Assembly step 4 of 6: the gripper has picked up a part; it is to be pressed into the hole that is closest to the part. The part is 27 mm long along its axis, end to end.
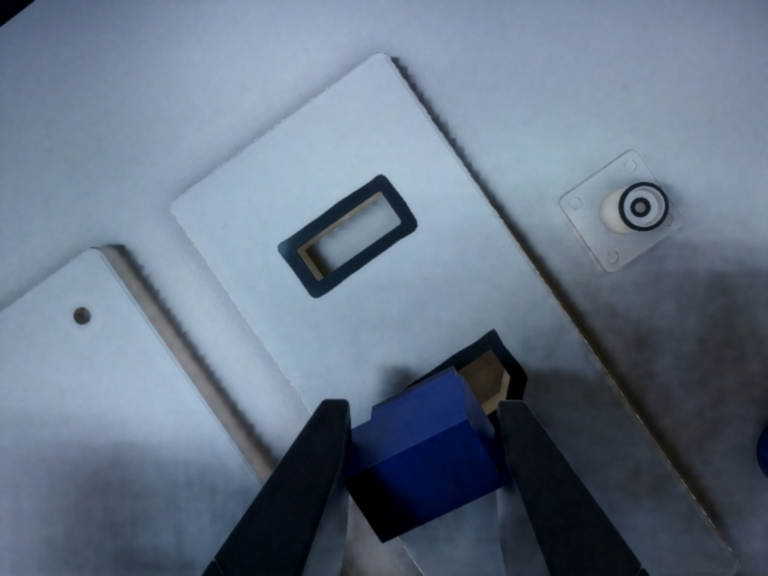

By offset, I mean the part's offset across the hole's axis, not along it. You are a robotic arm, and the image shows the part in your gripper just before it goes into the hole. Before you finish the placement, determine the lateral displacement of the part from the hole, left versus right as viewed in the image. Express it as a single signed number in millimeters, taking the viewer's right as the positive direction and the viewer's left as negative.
-7.7 mm
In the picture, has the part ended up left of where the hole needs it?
Yes
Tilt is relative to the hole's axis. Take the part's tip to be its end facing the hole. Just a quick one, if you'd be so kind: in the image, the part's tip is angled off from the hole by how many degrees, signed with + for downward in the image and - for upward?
-13.7°
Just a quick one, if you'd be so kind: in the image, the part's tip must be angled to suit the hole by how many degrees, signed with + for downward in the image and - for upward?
+13.7°
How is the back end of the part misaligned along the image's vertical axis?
Tilted down
